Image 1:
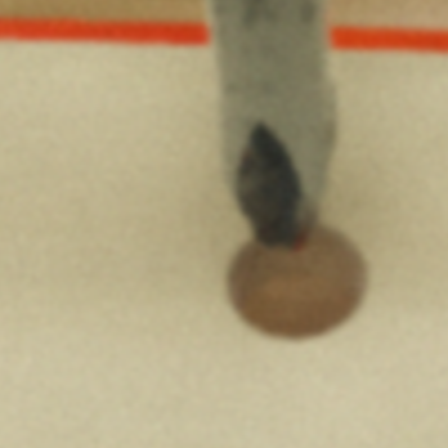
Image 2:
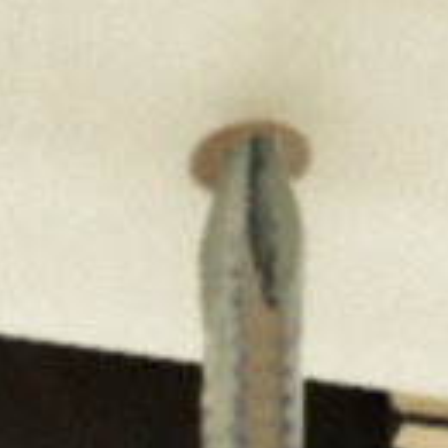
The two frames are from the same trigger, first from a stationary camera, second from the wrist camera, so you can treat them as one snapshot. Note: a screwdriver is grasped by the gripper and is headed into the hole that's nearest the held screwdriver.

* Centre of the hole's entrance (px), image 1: (296, 280)
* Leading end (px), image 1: (285, 233)
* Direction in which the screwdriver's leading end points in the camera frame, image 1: [0.18, 0.49, 0.85]
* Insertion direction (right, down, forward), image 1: [0.18, 0.48, 0.86]
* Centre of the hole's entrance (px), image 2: (249, 161)
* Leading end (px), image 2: (252, 142)
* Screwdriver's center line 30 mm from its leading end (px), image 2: (252, 399)
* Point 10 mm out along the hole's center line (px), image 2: (249, 244)
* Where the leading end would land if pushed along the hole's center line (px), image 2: (252, 133)
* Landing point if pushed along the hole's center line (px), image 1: (285, 240)
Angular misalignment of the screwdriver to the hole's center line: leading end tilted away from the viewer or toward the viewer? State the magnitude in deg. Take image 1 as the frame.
Toward, 1°
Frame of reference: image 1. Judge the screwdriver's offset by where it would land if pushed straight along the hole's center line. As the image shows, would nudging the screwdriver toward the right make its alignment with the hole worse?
No
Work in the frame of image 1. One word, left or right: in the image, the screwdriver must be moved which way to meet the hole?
right
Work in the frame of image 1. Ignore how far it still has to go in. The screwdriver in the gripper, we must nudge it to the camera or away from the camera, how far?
To the camera, 4.6 mm.
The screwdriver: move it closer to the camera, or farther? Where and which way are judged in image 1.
Closer
